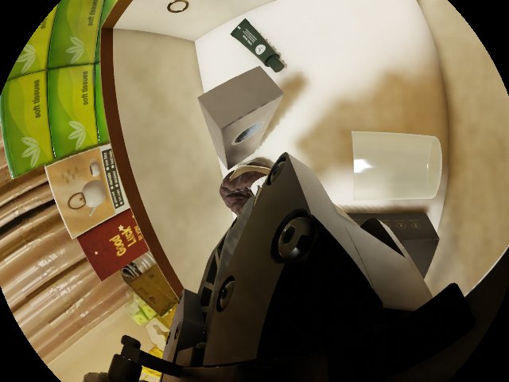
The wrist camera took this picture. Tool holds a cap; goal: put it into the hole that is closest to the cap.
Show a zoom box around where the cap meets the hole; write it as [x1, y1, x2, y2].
[180, 90, 290, 200]
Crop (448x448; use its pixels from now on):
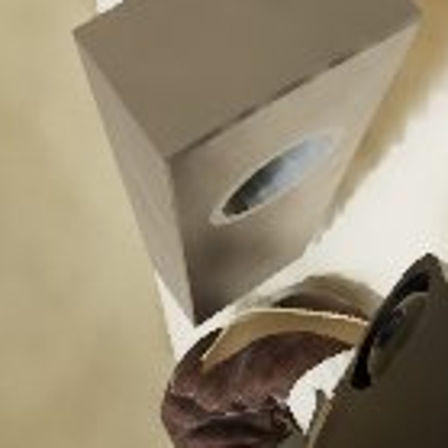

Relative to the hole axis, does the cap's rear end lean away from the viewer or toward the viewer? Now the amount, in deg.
26° toward

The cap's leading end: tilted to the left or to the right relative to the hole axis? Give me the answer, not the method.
Right

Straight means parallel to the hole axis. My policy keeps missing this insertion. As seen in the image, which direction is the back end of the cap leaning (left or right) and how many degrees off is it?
Left, 5 degrees

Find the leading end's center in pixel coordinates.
(338, 380)

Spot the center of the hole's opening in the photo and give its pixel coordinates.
(277, 176)

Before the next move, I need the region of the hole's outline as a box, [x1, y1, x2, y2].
[222, 134, 332, 216]

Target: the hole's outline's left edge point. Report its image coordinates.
(223, 215)

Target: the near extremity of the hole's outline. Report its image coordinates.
(270, 160)

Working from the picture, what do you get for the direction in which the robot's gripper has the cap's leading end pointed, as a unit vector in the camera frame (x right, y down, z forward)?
[-0.41, -0.82, 0.39]

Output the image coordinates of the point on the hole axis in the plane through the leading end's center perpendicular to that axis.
(394, 341)

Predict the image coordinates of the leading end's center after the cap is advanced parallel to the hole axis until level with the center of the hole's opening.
(224, 218)

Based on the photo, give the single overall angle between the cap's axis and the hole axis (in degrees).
26
